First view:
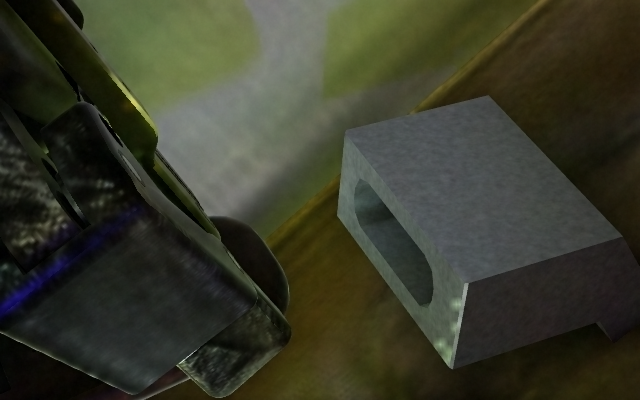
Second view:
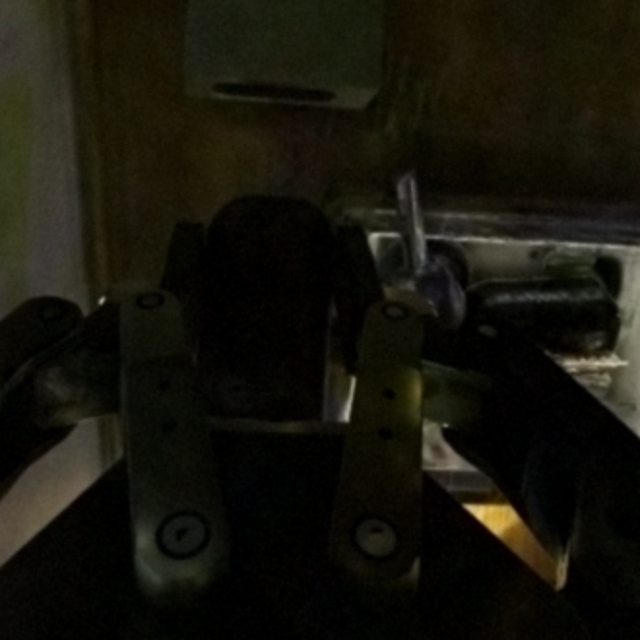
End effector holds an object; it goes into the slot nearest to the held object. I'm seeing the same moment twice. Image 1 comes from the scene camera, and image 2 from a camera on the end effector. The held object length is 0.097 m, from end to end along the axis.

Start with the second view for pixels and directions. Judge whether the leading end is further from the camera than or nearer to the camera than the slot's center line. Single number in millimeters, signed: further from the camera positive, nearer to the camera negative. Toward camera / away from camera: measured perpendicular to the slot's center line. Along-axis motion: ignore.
-6.6

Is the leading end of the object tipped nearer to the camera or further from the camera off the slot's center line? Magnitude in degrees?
nearer, 12°

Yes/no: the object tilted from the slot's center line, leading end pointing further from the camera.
no

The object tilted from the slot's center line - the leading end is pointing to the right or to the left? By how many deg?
0°
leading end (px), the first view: (274, 258)
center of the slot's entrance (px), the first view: (392, 241)
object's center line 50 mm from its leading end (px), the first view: (61, 353)
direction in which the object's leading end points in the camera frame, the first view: [0.89, -0.39, 0.24]
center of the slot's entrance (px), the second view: (273, 92)
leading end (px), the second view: (273, 194)
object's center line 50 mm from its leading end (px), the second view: (260, 378)
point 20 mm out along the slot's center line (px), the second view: (269, 158)
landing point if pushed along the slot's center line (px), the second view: (280, 87)
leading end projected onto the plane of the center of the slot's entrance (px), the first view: (398, 224)

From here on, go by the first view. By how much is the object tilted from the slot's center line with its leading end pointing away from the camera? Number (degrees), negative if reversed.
-8

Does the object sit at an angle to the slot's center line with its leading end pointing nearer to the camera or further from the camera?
nearer
